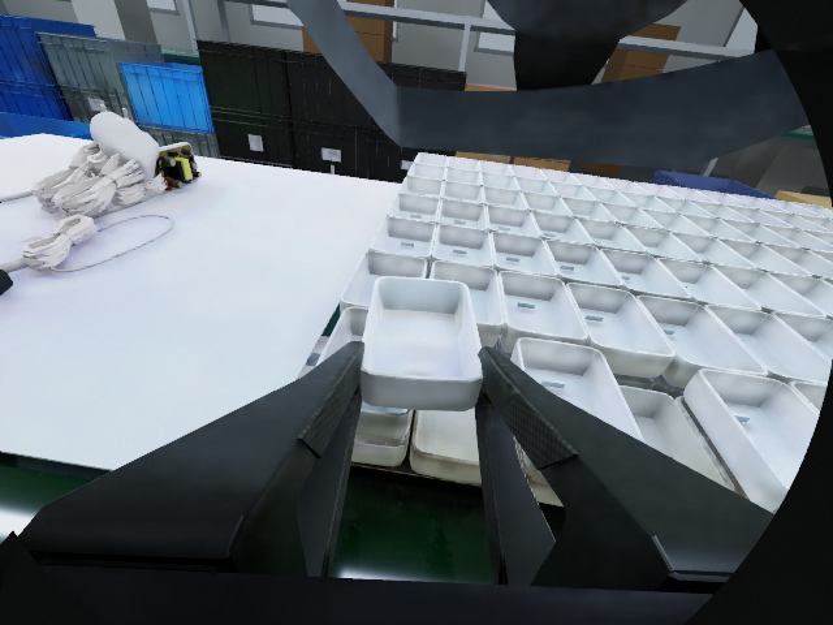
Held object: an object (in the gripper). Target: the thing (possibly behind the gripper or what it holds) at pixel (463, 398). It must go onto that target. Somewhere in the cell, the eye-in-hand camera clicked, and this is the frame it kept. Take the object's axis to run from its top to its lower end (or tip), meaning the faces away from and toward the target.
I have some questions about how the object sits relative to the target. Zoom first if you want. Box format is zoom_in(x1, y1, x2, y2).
zoom_in(170, 180, 540, 550)
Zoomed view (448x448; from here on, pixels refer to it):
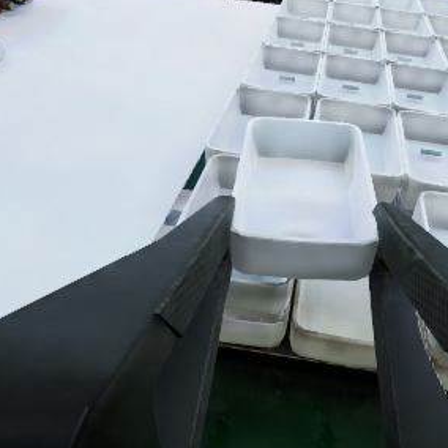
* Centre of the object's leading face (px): (300, 213)
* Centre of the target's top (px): (355, 265)
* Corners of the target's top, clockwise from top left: (307, 201), (403, 216), (421, 354), (288, 332)
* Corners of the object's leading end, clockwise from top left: (254, 160), (346, 166), (363, 286), (234, 278)
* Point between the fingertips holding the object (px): (304, 216)
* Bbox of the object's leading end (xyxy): [234, 160, 363, 286]
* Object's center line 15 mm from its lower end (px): (304, 175)
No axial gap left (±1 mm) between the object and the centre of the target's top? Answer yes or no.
No
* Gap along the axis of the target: 23 mm
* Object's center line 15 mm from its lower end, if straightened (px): (305, 176)
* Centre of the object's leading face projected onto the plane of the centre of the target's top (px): (293, 260)
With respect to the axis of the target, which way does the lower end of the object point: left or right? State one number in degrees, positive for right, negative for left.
+1
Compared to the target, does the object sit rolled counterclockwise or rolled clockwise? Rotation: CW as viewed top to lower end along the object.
Counterclockwise
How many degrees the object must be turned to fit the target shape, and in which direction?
6° clockwise
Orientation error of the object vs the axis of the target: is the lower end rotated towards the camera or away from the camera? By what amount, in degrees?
Towards, 1°
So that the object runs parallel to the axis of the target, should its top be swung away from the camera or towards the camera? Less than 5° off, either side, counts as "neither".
neither
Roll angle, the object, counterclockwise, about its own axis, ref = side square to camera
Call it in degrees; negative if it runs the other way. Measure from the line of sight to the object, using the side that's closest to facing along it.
+4
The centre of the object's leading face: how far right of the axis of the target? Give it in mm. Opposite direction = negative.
-21
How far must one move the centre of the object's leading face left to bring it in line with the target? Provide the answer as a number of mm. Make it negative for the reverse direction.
-21
